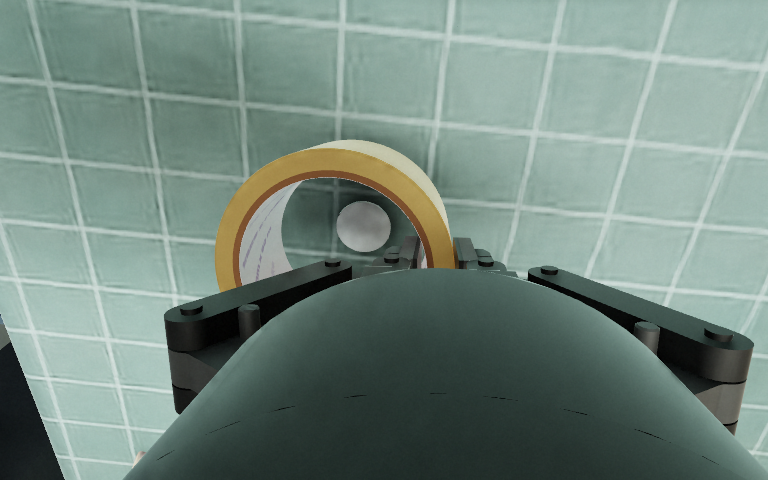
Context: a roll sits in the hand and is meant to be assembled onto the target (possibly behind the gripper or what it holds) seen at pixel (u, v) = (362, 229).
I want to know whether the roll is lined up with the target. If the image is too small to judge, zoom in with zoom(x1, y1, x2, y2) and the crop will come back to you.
zoom(160, 30, 480, 350)
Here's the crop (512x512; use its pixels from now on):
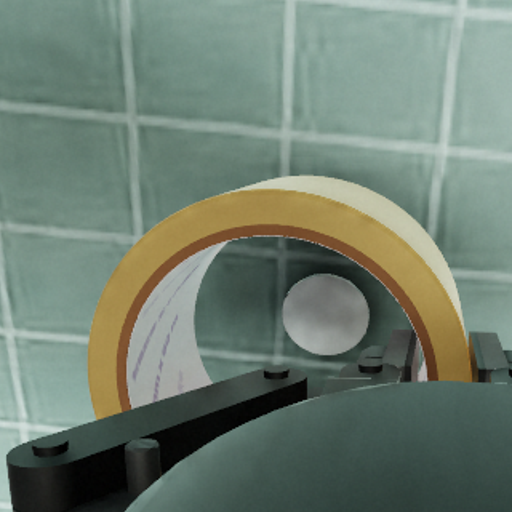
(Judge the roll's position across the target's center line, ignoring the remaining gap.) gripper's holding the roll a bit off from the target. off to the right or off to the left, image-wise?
to the left
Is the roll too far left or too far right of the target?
left
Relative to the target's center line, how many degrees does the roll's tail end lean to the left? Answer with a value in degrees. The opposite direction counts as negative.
4
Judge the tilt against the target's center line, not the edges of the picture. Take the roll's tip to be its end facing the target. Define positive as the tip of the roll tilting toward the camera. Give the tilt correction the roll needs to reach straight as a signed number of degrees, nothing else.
10
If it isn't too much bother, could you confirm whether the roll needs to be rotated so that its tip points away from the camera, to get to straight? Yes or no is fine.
No
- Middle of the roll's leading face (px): (309, 330)
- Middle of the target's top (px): (324, 319)
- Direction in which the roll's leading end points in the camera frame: [0.09, -0.27, 0.96]
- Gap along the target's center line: 11 mm
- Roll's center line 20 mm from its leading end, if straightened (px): (301, 359)
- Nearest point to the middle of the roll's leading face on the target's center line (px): (320, 334)
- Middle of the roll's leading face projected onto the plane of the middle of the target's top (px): (313, 314)
